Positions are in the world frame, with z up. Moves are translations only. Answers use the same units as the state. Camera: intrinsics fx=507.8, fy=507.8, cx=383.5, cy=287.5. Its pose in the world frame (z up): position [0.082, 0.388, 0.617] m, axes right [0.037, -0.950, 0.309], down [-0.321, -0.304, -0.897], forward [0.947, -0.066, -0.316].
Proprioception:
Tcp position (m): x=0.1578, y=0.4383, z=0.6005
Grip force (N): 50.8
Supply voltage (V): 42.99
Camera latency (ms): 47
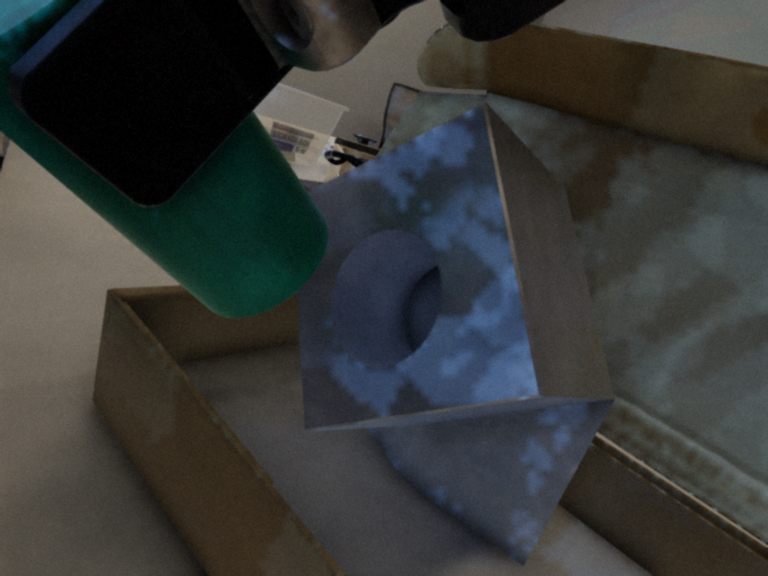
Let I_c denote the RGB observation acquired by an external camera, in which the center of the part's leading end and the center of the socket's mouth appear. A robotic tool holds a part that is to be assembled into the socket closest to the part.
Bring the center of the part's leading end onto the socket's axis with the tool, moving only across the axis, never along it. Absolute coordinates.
x=0.1470, y=0.4258, z=0.6032

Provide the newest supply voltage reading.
42.99 V
